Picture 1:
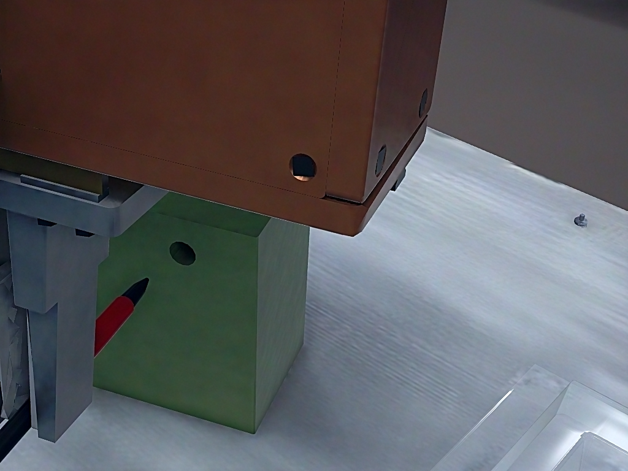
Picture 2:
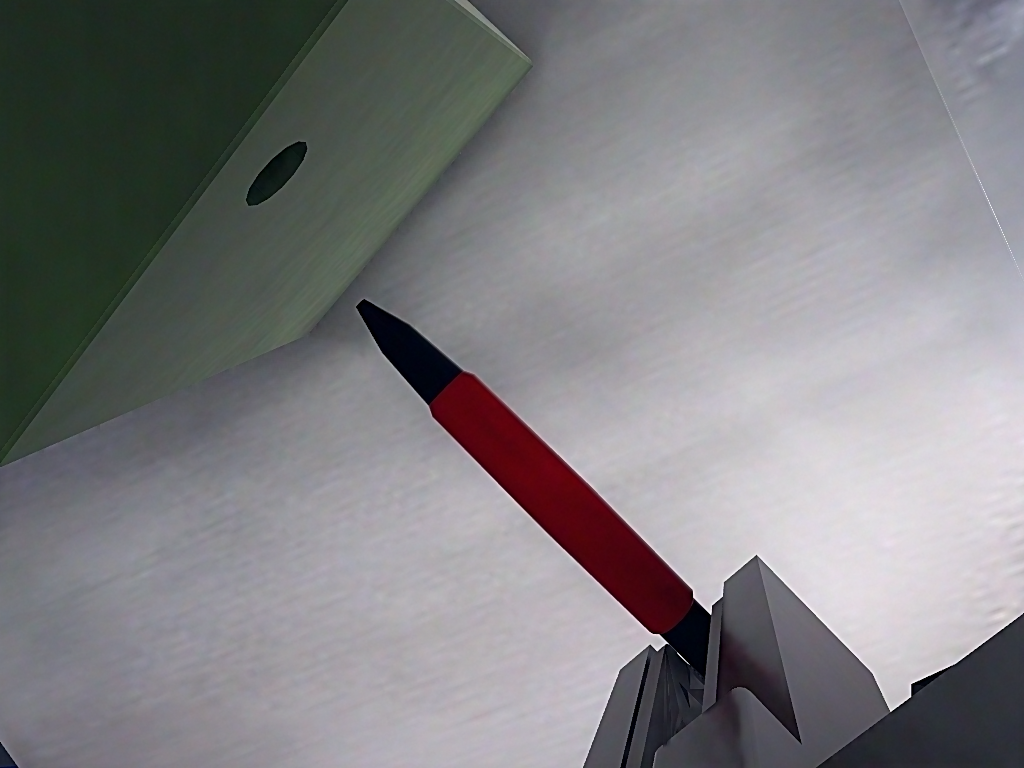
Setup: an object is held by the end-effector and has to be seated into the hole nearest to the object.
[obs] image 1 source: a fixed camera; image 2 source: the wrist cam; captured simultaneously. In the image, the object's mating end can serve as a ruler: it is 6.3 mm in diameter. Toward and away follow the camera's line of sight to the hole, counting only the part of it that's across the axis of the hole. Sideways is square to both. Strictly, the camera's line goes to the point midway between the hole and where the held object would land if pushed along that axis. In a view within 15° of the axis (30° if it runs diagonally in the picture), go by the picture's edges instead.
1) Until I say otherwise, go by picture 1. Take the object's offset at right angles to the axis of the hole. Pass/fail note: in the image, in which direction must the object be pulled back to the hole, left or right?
Right
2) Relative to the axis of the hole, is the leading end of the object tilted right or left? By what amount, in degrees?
right, 2°
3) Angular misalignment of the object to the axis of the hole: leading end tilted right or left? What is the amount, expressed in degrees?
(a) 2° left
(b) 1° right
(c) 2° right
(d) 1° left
c
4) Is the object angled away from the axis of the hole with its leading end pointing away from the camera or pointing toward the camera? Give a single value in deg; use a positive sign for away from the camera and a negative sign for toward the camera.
1
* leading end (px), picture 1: [147, 279]
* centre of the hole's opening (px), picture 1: [182, 253]
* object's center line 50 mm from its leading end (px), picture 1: [45, 394]
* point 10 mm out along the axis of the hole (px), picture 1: [167, 273]
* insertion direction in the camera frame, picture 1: [0.33, -0.54, 0.77]
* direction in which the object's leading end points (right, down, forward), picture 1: [0.35, -0.51, 0.79]
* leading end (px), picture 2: [360, 303]
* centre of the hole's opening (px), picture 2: [277, 174]
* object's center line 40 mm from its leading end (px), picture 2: [646, 587]
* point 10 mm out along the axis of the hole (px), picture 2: [352, 244]
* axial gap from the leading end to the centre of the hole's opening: 14 mm
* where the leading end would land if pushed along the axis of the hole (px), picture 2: [254, 204]
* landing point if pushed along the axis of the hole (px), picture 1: [169, 250]
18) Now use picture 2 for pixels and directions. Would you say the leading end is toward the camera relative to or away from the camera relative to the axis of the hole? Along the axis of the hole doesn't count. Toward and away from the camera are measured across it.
away
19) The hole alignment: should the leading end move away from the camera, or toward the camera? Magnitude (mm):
toward, 1 mm
